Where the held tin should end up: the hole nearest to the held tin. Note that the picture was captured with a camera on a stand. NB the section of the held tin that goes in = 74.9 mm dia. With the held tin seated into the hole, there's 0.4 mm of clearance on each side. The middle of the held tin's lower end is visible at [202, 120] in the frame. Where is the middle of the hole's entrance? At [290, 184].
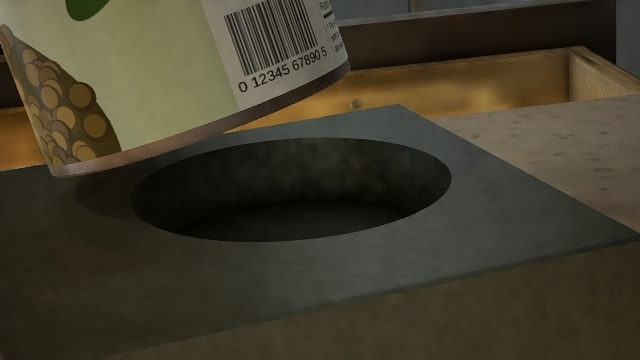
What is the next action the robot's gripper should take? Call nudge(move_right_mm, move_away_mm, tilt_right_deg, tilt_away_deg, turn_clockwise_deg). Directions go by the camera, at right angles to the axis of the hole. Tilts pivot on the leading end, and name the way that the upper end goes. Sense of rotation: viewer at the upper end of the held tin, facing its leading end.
nudge(19.4, -7.3, 15, -9, 0)
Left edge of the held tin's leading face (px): [53, 172]
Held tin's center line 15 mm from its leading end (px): [180, 60]
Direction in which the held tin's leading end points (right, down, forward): [0.32, 0.93, 0.17]
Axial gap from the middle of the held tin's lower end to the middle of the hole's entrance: 15.3 mm
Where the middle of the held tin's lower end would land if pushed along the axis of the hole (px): [208, 181]
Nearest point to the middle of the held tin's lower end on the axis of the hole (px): [285, 121]
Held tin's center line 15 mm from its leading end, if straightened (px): [196, 58]
